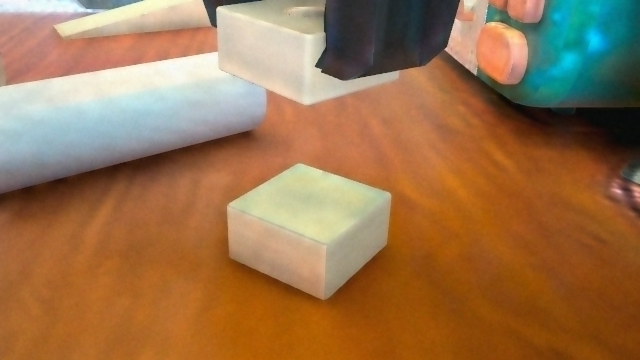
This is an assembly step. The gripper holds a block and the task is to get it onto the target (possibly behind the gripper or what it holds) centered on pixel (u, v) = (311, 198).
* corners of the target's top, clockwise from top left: x=223, y=204, x=298, y=161, x=394, y=192, x=327, y=245
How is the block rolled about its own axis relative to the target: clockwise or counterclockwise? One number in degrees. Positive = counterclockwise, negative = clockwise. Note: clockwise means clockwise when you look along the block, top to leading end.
-12.5
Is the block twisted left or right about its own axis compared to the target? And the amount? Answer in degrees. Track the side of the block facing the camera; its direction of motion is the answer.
12.5° left
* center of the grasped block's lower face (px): x=308, y=74
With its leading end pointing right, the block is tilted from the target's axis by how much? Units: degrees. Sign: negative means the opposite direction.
-0.4
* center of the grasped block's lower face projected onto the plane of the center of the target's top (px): x=305, y=184
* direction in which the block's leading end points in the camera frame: [-0.04, 0.89, 0.46]
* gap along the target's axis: 28.7 mm
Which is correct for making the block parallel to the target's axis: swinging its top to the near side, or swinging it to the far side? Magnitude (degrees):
0.4° to the far side
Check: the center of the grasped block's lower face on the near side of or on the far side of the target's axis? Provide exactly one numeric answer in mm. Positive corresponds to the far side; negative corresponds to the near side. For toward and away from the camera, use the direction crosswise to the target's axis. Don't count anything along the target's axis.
7.2
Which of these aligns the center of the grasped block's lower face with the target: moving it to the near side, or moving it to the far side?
near side
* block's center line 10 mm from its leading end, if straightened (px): x=309, y=31
